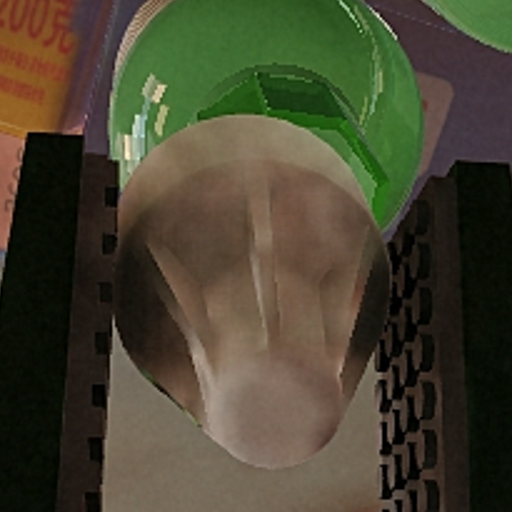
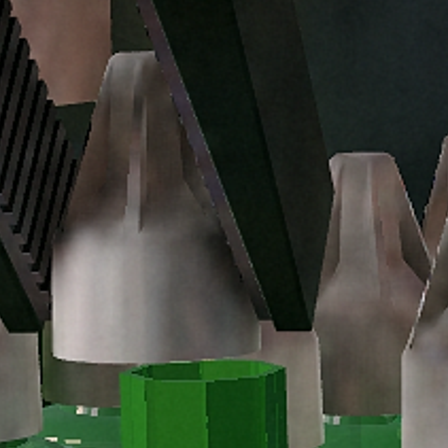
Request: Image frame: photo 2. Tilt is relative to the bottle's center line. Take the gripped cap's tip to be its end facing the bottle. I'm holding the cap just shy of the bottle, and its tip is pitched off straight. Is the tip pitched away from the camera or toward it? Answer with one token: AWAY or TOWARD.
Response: TOWARD
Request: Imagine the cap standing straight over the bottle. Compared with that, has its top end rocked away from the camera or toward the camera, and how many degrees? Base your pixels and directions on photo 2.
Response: Away from the camera, 2 degrees.
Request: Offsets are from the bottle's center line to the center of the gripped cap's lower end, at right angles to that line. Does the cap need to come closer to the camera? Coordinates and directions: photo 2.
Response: No.
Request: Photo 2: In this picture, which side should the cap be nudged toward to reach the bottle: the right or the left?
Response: It should be nudged toward the right.
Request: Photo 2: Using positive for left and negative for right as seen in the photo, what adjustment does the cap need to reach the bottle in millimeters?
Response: -5.8 mm
